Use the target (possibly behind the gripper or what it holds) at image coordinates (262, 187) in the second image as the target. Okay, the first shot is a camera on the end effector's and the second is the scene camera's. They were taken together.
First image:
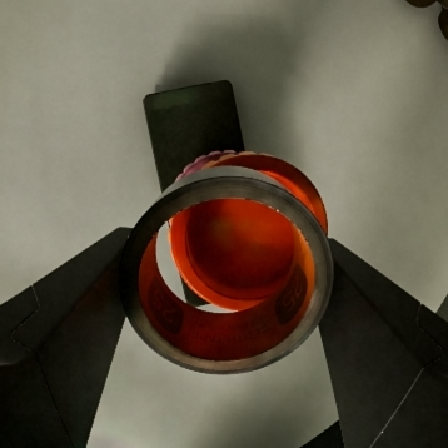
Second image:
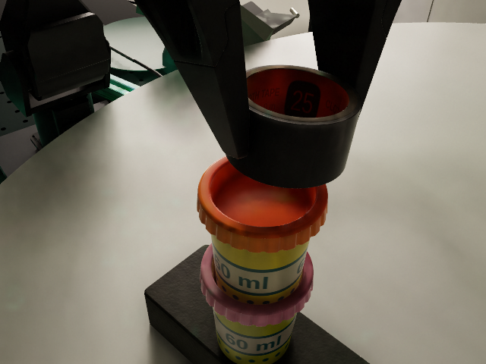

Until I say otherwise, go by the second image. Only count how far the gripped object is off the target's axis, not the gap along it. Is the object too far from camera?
Yes
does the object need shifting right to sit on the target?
no
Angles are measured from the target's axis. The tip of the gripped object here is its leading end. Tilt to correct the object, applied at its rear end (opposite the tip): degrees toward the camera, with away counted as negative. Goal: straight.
6°
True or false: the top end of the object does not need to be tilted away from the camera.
True
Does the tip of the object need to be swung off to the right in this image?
Yes.
